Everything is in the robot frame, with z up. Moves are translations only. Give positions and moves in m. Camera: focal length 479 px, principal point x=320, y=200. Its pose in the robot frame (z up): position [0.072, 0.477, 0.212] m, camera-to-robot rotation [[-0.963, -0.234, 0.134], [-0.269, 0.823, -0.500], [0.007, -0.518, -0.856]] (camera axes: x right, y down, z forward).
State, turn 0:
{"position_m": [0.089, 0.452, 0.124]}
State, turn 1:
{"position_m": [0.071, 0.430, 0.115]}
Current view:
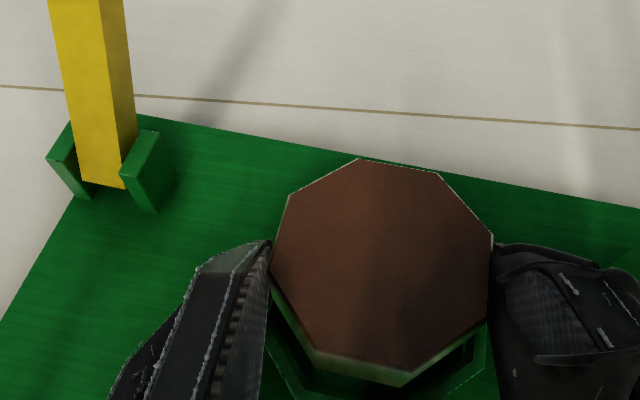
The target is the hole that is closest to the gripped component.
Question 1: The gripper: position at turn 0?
[0.089, 0.452, 0.124]
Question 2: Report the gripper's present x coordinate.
0.071 m
